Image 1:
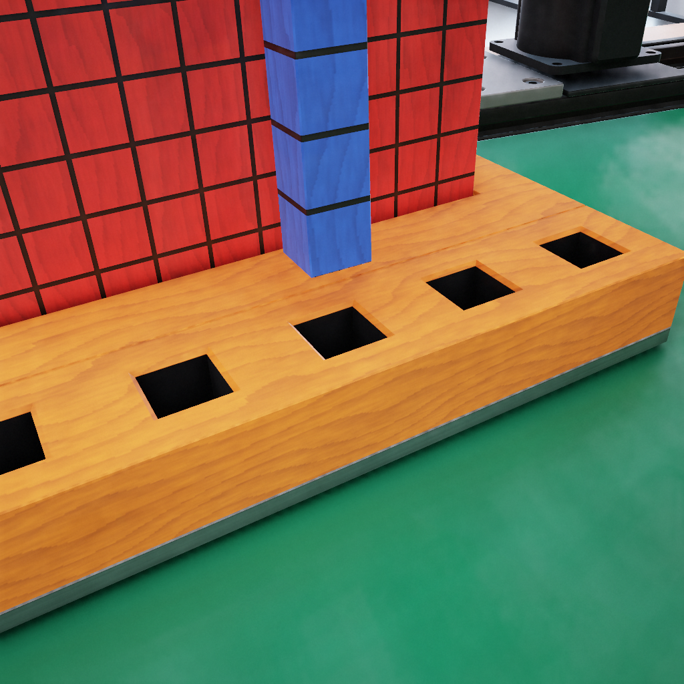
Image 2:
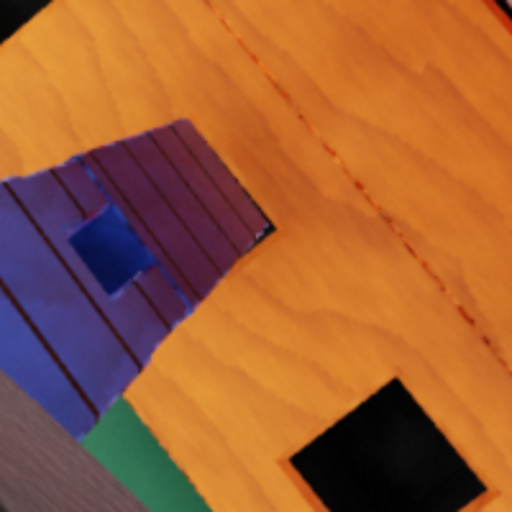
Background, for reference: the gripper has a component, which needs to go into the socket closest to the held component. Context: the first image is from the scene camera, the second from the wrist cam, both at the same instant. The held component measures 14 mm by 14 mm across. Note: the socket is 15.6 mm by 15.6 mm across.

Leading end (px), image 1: [326, 257]
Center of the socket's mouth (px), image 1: [339, 327]
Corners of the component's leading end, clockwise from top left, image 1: [282, 252], [340, 237], [372, 262], [311, 279]
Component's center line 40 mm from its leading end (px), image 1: [315, 56]
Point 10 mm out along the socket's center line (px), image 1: [338, 288]
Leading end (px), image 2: [174, 210]
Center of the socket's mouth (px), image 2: [179, 218]
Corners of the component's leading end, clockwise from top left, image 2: [81, 196], [187, 116], [270, 225], [162, 305]
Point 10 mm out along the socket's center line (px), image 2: [164, 228]
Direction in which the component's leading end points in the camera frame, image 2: [0.20, 0.00, 0.98]
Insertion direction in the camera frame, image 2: [0.23, -0.01, 0.97]
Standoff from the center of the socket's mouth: 16.1 mm
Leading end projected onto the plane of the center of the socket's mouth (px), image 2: [198, 195]
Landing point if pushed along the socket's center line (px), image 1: [329, 321]
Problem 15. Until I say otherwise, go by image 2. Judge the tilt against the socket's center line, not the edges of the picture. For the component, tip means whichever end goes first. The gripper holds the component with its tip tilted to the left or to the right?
The tip is tilted to the left.
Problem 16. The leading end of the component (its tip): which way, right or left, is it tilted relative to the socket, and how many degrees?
Left, 2°
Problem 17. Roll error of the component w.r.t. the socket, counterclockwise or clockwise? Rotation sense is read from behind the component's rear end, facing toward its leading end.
Clockwise
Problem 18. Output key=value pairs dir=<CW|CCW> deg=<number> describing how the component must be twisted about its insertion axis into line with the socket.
dir=CCW deg=2
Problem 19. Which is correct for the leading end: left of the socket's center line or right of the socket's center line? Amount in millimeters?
Right, 2.2 mm
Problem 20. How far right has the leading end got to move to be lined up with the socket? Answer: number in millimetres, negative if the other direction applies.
-2.2
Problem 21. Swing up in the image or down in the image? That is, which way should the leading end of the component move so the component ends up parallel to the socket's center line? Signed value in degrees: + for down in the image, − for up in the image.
-1
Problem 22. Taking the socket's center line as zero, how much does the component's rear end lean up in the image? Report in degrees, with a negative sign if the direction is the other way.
1
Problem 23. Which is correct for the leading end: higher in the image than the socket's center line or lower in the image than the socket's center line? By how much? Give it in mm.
Higher, 2.7 mm
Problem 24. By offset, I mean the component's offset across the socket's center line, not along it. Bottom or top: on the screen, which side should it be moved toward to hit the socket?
bottom
